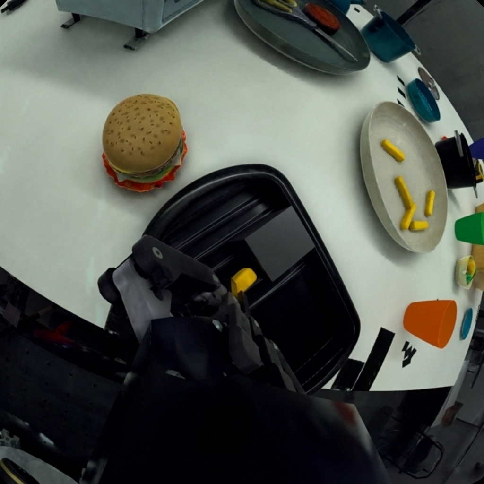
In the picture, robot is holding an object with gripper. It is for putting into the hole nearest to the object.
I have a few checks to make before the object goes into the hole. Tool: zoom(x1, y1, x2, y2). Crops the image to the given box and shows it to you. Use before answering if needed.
zoom(200, 240, 300, 340)
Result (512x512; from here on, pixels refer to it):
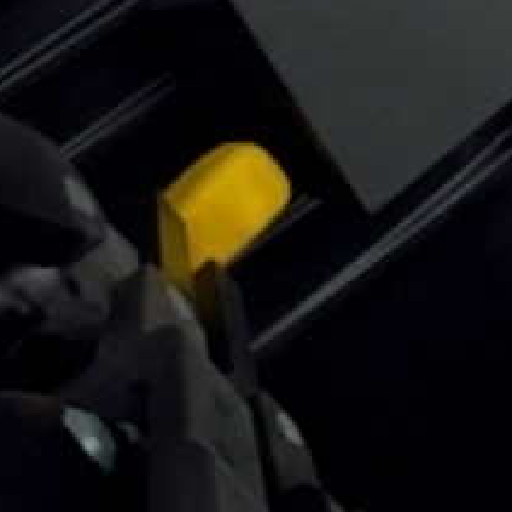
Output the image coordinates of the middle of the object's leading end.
[268, 161]
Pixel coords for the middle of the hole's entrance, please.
[296, 141]
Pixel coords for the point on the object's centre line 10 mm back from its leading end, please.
[221, 205]
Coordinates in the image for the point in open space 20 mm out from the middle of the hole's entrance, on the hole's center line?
[194, 219]
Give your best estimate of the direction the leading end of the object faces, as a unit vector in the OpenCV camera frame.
[0.72, -0.63, 0.30]
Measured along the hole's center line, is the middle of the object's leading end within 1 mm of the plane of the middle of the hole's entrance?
no
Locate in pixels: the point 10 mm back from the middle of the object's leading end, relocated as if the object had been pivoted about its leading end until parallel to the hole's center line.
[216, 200]
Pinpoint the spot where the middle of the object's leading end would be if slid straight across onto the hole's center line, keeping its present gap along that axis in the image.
[269, 162]
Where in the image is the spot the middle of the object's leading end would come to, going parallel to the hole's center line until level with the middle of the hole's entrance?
[295, 140]
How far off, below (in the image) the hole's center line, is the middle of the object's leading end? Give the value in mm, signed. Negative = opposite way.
-0.2
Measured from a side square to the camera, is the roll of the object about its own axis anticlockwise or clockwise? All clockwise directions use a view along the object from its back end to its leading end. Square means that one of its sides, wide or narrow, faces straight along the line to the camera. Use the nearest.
clockwise
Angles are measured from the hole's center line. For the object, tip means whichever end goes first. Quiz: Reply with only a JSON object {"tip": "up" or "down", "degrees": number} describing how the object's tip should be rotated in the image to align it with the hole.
{"tip": "down", "degrees": 6}
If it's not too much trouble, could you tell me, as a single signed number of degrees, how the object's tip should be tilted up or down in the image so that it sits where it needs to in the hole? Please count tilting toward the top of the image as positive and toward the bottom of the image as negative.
-6°
